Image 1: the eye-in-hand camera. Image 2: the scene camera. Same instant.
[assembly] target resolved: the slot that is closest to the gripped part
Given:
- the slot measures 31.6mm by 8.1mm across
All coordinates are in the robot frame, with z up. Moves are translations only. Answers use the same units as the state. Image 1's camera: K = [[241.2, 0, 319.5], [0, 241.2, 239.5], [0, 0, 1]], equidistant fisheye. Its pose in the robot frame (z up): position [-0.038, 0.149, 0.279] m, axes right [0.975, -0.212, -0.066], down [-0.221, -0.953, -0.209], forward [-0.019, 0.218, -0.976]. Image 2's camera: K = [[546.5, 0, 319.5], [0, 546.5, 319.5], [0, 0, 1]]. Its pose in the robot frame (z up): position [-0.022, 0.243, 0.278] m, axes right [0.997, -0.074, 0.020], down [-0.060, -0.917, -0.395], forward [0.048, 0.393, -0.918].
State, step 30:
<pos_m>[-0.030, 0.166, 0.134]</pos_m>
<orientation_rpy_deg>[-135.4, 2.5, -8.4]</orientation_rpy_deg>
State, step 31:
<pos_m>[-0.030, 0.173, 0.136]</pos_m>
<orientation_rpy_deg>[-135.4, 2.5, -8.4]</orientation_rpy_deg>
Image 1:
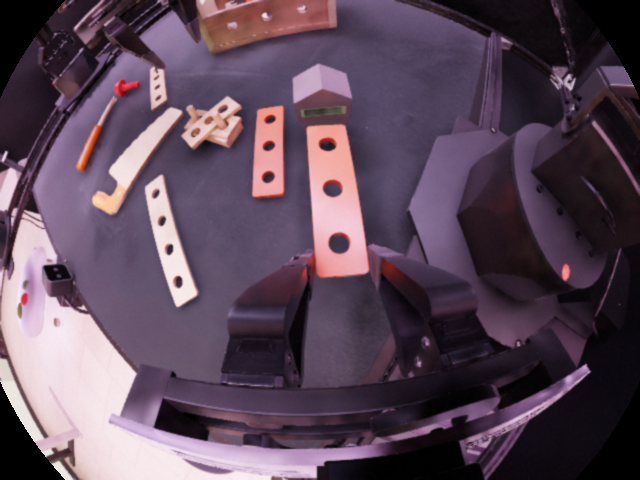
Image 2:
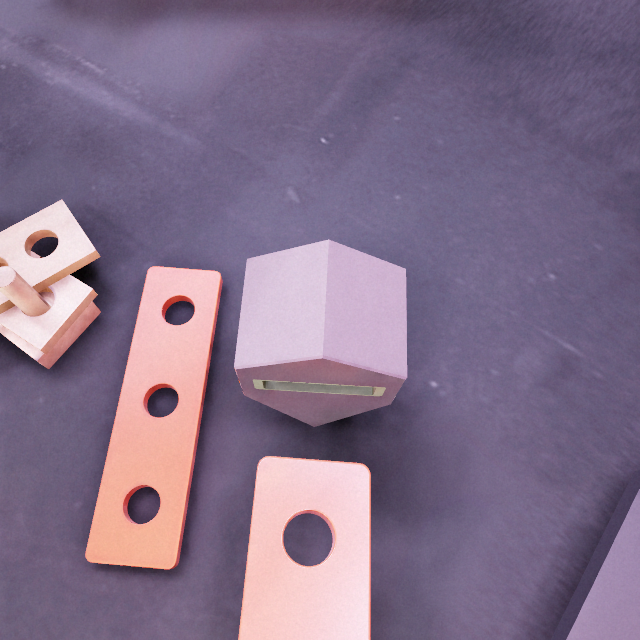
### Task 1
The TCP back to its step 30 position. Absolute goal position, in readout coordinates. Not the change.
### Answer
[-0.030, 0.166, 0.134]

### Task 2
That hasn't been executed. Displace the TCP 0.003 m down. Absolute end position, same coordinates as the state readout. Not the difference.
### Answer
[-0.030, 0.173, 0.133]

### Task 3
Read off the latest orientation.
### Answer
[-135.4, 2.5, -8.4]
